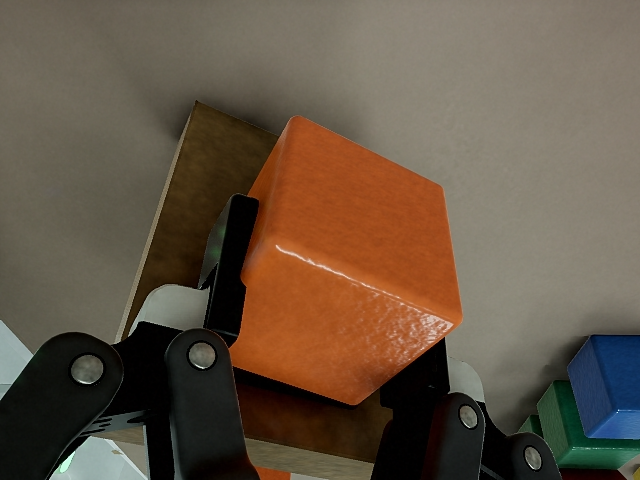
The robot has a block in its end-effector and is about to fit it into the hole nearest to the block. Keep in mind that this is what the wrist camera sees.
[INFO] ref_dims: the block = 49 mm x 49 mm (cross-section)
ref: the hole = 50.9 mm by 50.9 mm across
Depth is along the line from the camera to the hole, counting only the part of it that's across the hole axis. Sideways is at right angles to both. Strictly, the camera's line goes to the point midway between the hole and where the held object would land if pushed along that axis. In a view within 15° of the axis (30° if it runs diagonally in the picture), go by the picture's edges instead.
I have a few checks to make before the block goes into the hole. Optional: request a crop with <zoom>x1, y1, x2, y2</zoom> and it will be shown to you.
<zoom>60, 140, 400, 480</zoom>
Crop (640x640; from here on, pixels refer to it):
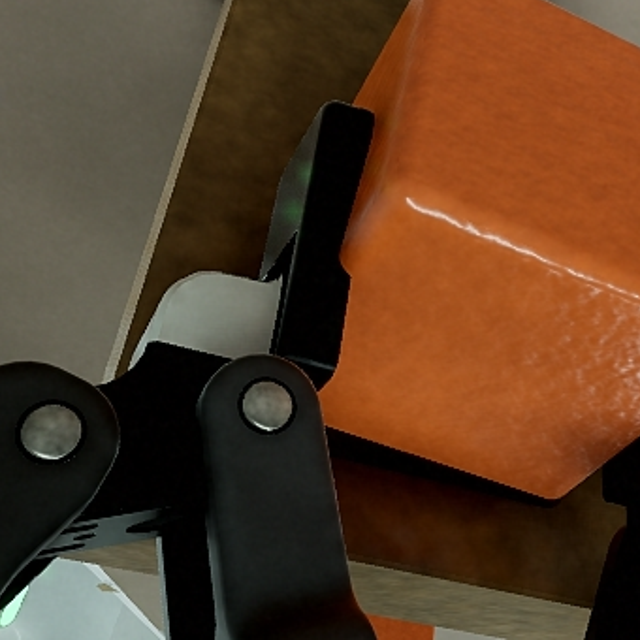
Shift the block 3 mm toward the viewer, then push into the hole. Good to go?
Not yet. That move goes the wrong way. Tilt the block's rear end 3° to the right and 4° toward the viewer, pivoting on its leading end. Roll it 5° anticlockwise, as seen from its rear end. Move the block 3 mm away from the viewer. Then guide it straight in.
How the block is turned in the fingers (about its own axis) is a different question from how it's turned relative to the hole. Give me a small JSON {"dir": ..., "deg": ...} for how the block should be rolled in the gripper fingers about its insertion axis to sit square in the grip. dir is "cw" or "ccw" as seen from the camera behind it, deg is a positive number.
{"dir": "ccw", "deg": 6}
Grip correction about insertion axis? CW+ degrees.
-6°
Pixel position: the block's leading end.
(429, 323)
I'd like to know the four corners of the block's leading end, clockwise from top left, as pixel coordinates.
(319, 162), (562, 262), (556, 507), (247, 406)
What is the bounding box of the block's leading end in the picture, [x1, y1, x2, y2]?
[247, 162, 562, 507]
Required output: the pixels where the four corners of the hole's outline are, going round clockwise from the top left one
(308, 158), (561, 247), (562, 511), (251, 437)
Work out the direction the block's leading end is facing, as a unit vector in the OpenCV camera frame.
[-0.46, 0.61, 0.65]
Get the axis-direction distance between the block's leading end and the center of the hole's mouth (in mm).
4 mm
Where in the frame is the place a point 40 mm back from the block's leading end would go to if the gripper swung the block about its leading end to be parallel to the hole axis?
(559, 191)
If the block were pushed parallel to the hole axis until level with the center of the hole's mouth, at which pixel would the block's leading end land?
(418, 334)
